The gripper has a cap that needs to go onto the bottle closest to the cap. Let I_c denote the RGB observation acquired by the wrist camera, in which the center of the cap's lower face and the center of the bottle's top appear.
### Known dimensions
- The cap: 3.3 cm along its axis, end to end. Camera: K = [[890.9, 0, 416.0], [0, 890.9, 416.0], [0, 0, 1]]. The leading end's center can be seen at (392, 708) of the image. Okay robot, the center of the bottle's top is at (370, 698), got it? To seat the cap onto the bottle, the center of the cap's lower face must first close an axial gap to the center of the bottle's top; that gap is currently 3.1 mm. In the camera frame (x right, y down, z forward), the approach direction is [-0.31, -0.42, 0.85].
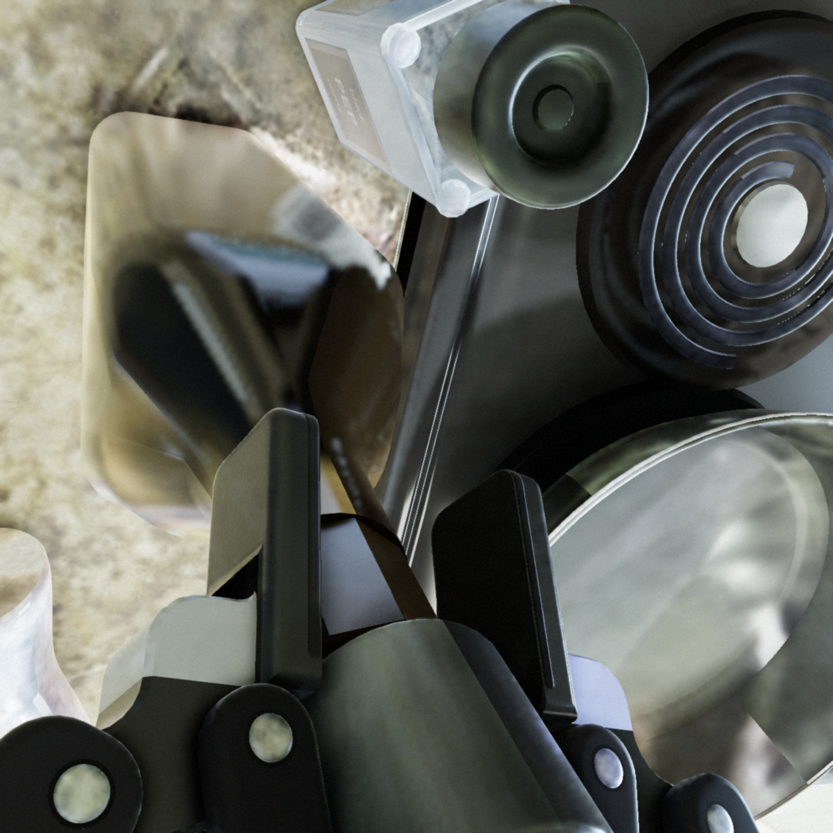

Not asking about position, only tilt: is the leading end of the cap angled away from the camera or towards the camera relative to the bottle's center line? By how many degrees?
Towards, 3°

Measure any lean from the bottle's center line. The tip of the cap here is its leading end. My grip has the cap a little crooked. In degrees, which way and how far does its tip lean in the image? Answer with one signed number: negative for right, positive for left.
2°

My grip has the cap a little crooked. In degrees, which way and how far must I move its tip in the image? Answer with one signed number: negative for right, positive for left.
-2°

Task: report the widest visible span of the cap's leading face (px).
240 px

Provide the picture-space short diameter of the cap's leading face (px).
160 px

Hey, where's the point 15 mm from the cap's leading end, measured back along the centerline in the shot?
(435, 800)

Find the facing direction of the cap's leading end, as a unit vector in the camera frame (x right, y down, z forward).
[-0.35, -0.45, 0.82]

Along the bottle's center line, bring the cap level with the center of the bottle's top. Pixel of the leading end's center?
(385, 691)

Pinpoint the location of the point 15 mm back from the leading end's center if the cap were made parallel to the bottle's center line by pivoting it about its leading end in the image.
(430, 798)
